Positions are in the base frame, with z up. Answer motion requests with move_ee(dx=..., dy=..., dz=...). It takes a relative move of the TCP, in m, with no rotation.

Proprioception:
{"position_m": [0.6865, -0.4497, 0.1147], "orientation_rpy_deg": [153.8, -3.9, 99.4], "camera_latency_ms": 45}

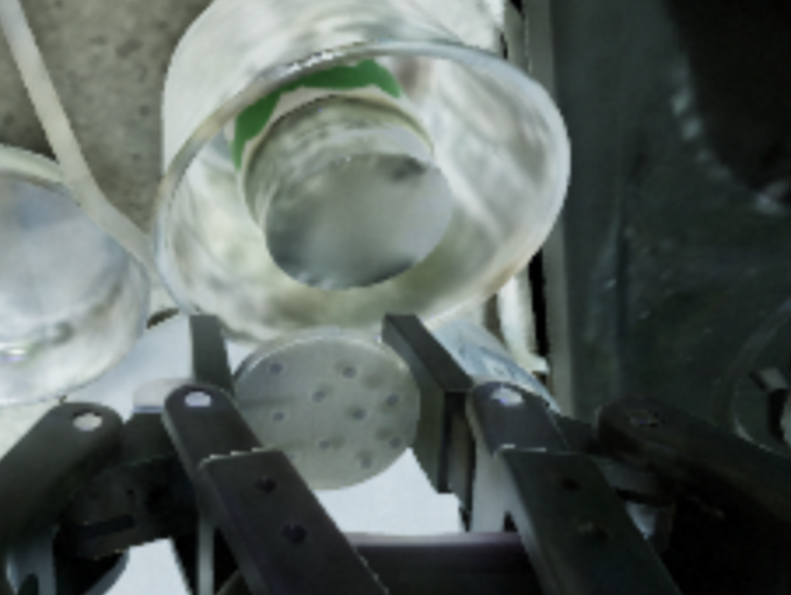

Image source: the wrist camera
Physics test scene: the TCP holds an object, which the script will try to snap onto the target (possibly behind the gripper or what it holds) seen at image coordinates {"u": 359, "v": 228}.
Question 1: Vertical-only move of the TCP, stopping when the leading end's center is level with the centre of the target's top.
move_ee(dx=0.0000, dy=0.0000, dz=-0.0284)
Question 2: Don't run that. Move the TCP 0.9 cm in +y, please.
move_ee(dx=0.0000, dy=0.0090, dz=0.0000)
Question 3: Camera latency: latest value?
45 ms
